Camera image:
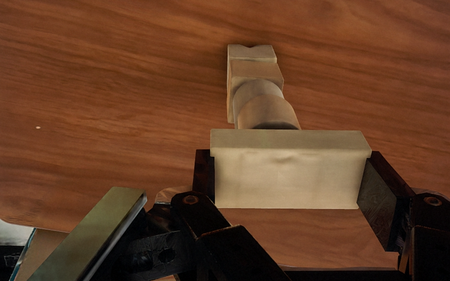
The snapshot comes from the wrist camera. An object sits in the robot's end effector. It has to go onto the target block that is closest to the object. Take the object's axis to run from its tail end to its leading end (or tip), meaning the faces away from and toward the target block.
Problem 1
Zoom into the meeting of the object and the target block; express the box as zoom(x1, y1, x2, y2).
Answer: zoom(170, 60, 370, 260)
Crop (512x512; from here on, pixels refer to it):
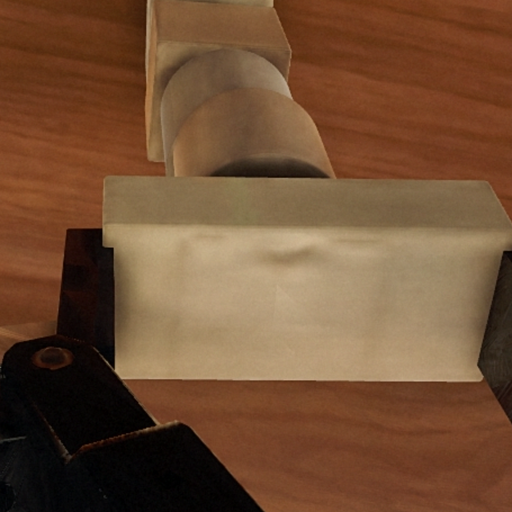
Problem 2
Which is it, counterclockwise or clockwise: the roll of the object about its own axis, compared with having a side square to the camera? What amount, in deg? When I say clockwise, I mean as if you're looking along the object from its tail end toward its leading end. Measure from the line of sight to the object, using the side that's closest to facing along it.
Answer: clockwise, 16°
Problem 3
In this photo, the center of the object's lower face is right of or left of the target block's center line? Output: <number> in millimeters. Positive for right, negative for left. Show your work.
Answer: Leading end at (288, 252), target block at (264, 231)
Gap along the axis ≈ 8.3 mm
Pushed straight on, it lands at (282, 227)
Its miss has a component of 18.0 px right
Scale that way ≈ 5.95 px/mm
Offset = 18.0 / 5.95 = 3.0 mm
Answer: 3.0
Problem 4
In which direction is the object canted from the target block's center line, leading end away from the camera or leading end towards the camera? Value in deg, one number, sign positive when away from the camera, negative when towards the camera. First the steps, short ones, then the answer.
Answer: Leading end at (288, 252)
10 mm back along its center line: (297, 288)
If it were straight, that would be at (297, 285)
The difference has a component of 2.5 px away from the camera
At about 5.45 px/mm, that's 2.5 / 5.45 = 0.5 mm
Its tail end leans asin(0.5 / 10) = 3° that way, so its leading end points towards the camera
Answer: -3
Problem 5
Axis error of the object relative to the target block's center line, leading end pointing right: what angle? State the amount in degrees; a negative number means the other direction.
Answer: 1
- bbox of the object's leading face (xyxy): [102, 173, 489, 325]
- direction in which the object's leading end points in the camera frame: [-0.01, -0.51, 0.86]
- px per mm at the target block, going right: 5.9
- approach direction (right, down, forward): [-0.02, -0.47, 0.88]
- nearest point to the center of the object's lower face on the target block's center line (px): (270, 256)
